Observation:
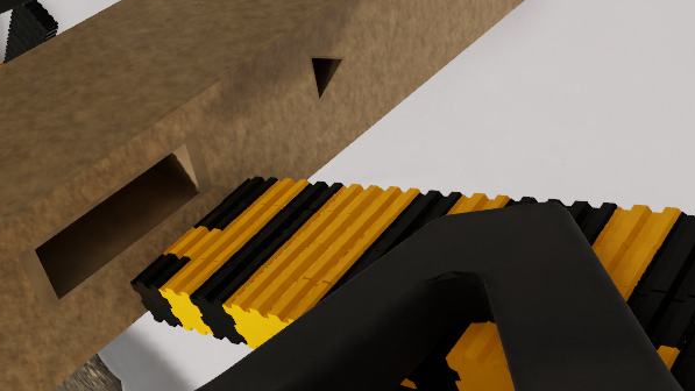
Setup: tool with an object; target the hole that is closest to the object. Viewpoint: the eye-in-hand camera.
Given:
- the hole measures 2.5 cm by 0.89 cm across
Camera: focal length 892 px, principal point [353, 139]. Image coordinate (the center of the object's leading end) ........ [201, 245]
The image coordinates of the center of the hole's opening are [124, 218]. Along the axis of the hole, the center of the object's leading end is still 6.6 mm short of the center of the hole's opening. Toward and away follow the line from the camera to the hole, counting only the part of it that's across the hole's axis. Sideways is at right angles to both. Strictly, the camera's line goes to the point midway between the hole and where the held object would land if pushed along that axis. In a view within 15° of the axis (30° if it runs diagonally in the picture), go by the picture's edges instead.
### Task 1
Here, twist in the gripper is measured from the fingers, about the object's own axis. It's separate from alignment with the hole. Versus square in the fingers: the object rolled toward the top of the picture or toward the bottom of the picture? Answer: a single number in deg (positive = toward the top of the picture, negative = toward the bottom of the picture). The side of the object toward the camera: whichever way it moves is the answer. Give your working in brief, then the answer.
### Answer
Across its leading end, its midline runs from [140, 301] to [256, 196]
Square in the fingers, that would run from [139, 298] to [257, 198]
So it's rolled about 2° toward the bottom of the picture
So: -2

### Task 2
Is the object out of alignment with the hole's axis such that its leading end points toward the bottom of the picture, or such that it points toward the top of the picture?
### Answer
Down

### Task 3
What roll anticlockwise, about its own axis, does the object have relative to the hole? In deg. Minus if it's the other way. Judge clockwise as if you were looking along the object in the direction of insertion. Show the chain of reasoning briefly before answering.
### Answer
Across its leading end, its midline runs from [140, 301] to [256, 196]
Matched to the hole, that would run from [139, 299] to [257, 198]
So it's rolled about 2° anticlockwise
So: +2

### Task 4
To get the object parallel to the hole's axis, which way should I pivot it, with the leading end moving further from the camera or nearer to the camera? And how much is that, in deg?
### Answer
Nearer, 12 degrees

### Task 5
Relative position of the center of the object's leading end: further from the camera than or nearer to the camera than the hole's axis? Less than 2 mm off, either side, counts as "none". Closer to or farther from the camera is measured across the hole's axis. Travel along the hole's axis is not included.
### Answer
Further

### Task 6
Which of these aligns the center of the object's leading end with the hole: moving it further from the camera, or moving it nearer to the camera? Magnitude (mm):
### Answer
Nearer, 8.7 mm
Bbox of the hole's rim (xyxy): [34, 143, 200, 300]
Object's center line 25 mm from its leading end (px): [330, 268]
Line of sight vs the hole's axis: 43 degrees
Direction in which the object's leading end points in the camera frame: [-0.72, -0.02, 0.69]
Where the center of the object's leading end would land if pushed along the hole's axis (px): [170, 229]
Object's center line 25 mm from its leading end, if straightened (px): [338, 318]
